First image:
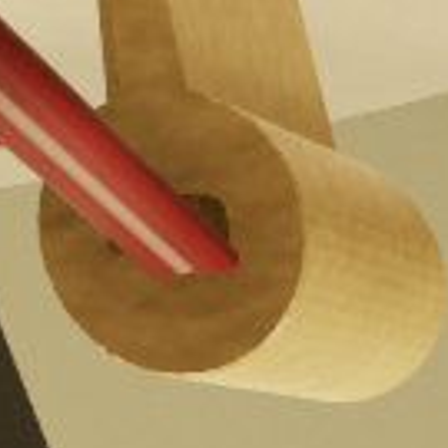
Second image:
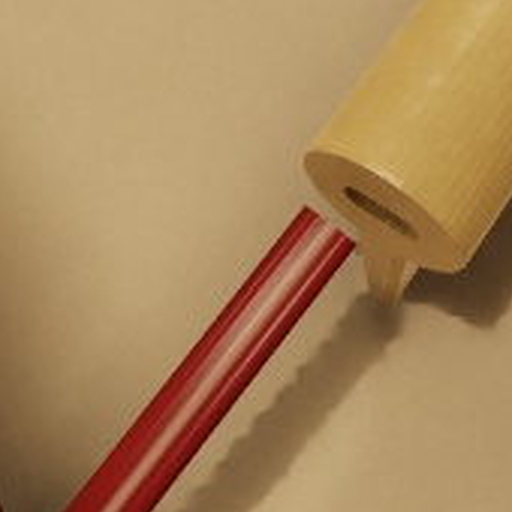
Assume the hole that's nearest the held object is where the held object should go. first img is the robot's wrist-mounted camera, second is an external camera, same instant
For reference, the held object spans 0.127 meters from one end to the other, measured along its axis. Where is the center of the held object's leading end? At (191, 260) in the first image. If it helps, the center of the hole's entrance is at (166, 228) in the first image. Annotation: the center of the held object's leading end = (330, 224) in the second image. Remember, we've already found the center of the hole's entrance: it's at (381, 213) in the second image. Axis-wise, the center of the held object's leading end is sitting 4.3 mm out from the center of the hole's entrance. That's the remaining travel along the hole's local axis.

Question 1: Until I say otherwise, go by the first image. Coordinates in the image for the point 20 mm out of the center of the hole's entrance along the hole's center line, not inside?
(54, 194)
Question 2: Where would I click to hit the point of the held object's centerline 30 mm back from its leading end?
(36, 116)
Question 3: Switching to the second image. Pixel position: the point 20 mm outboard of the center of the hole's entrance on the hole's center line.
(254, 390)
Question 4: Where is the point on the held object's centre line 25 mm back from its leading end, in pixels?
(155, 450)
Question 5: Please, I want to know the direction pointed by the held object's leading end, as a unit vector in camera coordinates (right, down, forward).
[0.61, -0.77, 0.18]
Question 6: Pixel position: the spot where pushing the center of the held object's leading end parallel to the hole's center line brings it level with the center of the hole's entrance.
(357, 188)
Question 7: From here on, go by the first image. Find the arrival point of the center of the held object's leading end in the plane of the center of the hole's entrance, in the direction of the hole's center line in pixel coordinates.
(212, 266)
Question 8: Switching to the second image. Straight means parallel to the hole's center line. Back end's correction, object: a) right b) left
a
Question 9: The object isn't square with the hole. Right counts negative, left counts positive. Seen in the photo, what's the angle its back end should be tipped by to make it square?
-1.9°
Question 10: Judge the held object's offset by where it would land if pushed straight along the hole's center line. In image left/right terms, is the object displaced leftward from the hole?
Yes
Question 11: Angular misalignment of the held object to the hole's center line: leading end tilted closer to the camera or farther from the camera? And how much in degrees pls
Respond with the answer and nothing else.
closer, 9.9 deg
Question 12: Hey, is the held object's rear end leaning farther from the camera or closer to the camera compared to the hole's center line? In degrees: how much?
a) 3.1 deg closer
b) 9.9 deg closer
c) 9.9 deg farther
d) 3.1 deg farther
c
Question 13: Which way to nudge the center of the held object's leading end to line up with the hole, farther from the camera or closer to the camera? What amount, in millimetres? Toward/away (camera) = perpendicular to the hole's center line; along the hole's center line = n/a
farther, 2.0 mm
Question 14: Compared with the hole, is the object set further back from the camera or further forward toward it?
Further forward
